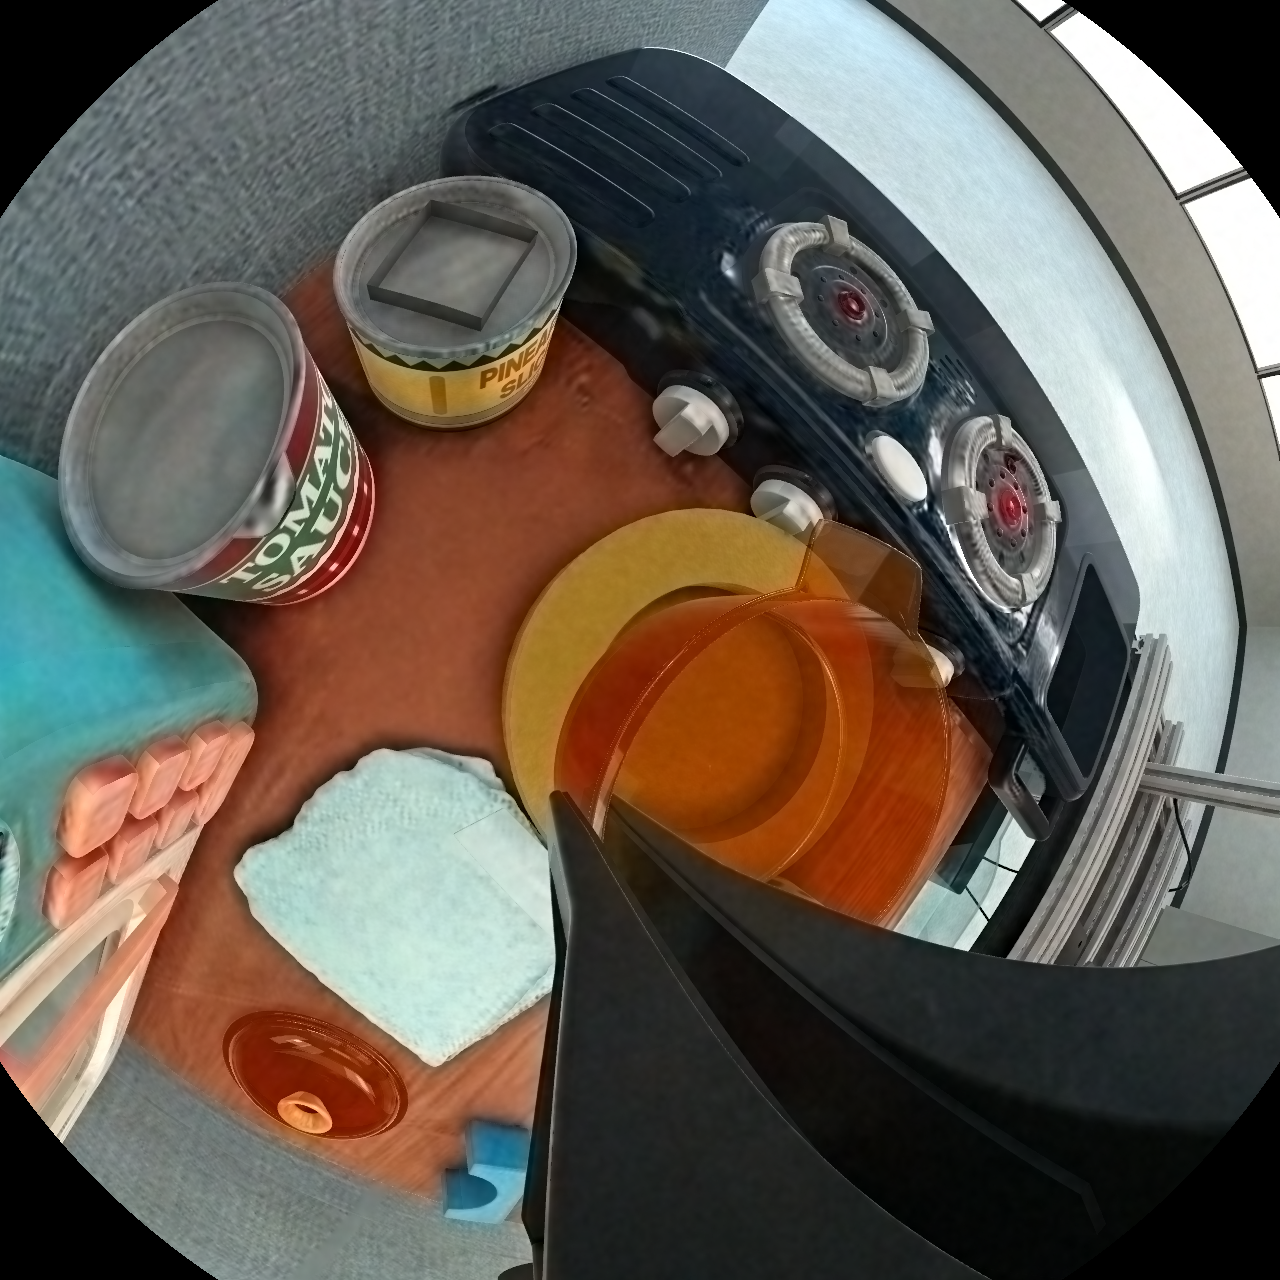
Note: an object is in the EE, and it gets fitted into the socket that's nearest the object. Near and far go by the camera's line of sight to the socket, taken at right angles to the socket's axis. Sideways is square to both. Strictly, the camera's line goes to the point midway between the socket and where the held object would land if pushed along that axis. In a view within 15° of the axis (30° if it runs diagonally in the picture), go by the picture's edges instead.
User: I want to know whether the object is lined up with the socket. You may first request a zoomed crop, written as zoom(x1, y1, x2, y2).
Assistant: zoom(390, 440, 1060, 1110)
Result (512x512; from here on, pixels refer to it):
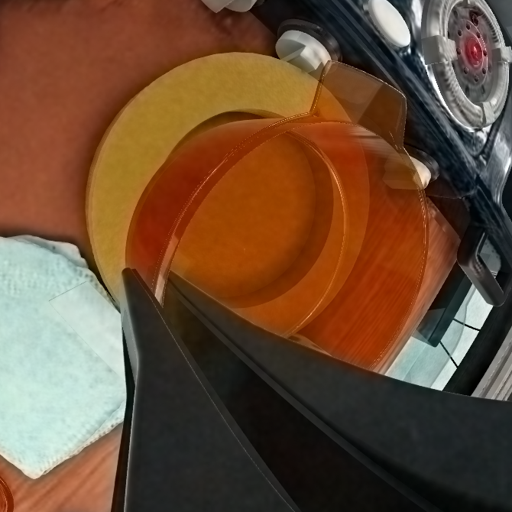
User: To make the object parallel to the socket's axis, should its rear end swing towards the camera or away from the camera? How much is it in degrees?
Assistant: 5 degrees towards
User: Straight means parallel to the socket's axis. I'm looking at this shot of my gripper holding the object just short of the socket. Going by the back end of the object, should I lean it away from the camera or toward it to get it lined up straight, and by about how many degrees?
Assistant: Toward the camera, 5°
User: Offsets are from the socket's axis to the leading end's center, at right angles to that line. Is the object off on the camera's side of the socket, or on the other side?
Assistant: the camera's side
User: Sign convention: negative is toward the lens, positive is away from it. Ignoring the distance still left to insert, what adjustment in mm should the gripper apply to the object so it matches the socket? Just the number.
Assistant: 15
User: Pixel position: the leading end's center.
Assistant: [251, 248]
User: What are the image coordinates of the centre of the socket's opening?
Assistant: [251, 211]
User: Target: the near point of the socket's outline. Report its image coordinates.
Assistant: [160, 171]
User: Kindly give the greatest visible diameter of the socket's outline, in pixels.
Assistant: 202
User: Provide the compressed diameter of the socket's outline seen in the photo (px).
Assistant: 179
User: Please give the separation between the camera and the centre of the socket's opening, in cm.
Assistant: 17.4 cm
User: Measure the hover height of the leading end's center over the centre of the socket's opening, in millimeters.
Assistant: 39
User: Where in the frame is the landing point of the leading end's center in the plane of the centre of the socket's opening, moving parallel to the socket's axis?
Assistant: [210, 226]
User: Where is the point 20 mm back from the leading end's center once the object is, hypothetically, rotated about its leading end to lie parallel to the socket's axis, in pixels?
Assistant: [282, 264]
